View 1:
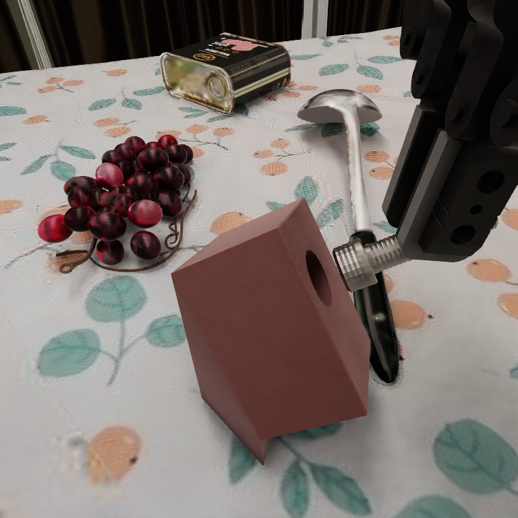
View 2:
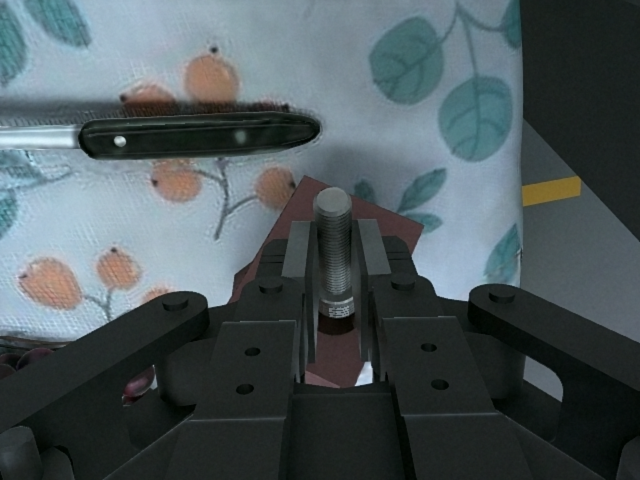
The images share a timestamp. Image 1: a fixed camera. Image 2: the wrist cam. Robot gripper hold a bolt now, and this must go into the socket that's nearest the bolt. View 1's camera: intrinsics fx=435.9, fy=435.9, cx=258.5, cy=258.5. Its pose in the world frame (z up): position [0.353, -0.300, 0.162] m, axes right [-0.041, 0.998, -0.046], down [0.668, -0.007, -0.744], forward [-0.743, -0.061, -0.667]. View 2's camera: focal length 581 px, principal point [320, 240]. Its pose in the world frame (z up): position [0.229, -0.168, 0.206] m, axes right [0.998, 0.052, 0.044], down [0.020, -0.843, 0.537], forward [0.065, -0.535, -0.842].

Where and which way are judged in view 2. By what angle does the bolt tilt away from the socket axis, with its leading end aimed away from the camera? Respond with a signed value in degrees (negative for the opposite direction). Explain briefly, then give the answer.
If it were straight, the bolt would be seen about 25° from end-on
It's seen about 29° from end-on
Its back end leans 29 - 25 = 4° away from the camera, so its leading end points towards the camera
Answer: -4
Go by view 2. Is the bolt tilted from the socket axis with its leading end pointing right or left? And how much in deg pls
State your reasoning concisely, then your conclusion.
Leading end at [337, 296]
30 mm back along its center line: [334, 243]
If it were straight, that would be at [347, 251]
The difference has a component of 14.3 px left
At about 3.63 px/mm, that's 14.3 / 3.63 = 3.9 mm
Its back end leans asin(3.9 / 30) = 7° that way, so its leading end points right
Answer: 7 degrees right
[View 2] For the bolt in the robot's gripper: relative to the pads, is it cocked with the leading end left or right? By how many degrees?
1 degree right
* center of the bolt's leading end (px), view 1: [340, 271]
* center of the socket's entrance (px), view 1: [319, 278]
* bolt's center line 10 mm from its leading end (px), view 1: [369, 260]
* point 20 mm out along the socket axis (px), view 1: [375, 257]
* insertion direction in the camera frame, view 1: [-0.86, 0.35, 0.36]
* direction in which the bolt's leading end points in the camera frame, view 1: [-0.90, 0.37, 0.23]
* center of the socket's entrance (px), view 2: [333, 305]
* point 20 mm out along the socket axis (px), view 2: [339, 279]
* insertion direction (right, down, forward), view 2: [-0.07, 0.50, 0.86]
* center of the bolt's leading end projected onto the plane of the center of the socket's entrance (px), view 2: [335, 306]
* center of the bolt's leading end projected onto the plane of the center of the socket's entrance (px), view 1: [319, 278]
